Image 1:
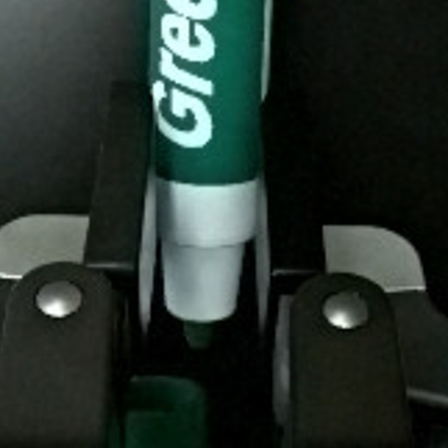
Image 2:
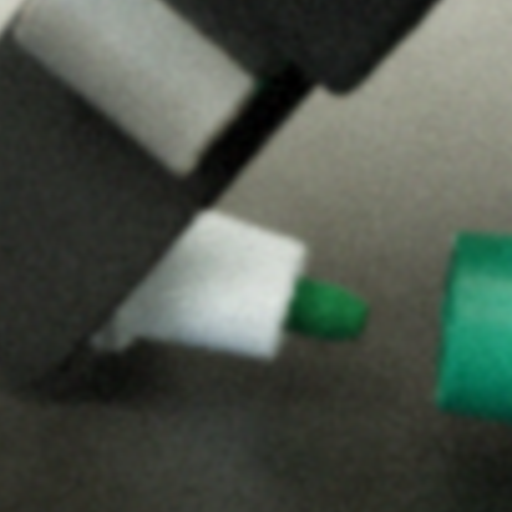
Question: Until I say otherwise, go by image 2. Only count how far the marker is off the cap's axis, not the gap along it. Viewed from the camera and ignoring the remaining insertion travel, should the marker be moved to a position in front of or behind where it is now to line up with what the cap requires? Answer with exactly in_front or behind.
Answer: in_front
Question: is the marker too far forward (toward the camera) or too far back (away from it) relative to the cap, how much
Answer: too far back, 8.2 mm
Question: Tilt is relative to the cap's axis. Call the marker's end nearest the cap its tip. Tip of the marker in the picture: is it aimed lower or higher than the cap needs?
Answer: lower
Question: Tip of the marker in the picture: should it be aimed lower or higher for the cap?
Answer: higher
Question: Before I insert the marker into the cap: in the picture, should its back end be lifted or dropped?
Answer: Dropped
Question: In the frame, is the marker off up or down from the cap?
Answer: down
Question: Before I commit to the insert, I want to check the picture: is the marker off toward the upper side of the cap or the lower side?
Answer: It's off toward the lower side in the picture.
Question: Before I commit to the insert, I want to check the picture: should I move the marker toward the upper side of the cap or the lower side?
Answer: Move it toward the upper side in the picture.
